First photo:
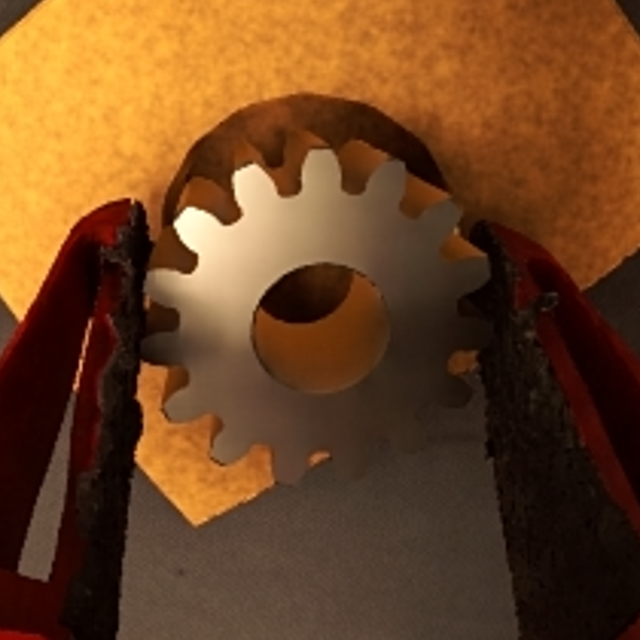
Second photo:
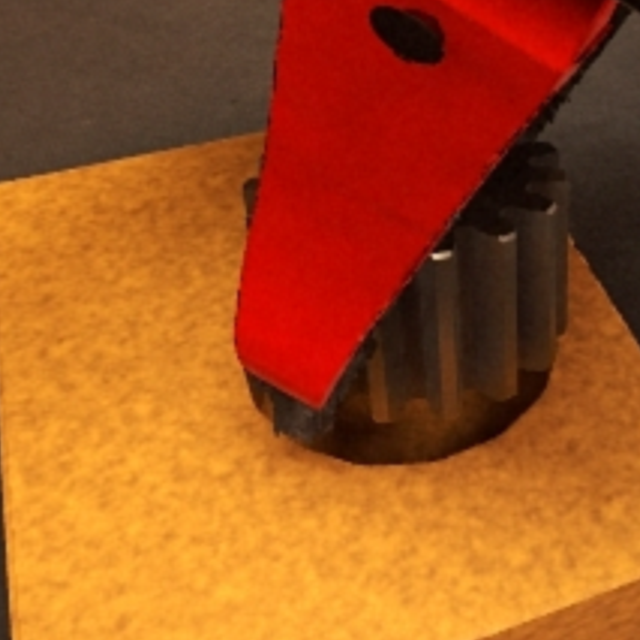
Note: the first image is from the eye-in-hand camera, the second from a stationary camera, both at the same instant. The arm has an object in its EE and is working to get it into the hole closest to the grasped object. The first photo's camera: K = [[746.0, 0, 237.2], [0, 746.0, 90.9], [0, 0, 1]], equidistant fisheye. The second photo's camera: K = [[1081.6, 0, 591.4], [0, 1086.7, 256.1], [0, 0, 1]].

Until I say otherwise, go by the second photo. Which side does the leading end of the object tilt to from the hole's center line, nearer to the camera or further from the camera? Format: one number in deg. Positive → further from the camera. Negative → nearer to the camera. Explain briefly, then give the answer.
If it were straight, the object would be seen about 44° from end-on
It's seen about 54° from end-on
Its back end leans 54 - 44 = 10° further from the camera, so its leading end points nearer to the camera
Final answer: -10

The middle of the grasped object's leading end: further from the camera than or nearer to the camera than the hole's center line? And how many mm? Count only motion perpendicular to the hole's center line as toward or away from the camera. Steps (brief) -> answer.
The second photo: leading end at [419, 327], hole at [403, 339]
The first photo: leading end at [300, 273], hole at [308, 244]
Let g be the gap along the axis, d the offset away from the second photo's camera, and s the offset to the right in the second photo
s ≈ 2.6 mm
In the second photo it looks 1.5 mm out along the axis: 0.69 g + 0.73 d - 0.01 s = 1.5
In the first photo it looks 4.4 mm out along the axis: 0.29 g - 0.54 d + 0.79 s = 4.4
Solving: g = 4.3 mm, d = -2.0 mm
Final answer: Nearer, 2.0 mm
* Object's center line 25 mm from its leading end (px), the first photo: [321, 330]
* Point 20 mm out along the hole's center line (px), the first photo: [298, 290]
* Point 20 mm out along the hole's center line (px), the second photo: [393, 237]
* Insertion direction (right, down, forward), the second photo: [-0.06, 0.74, 0.67]
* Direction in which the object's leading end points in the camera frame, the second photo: [-0.03, 0.85, 0.53]
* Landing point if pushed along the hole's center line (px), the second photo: [421, 347]
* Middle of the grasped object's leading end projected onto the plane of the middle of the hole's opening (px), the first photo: [302, 264]
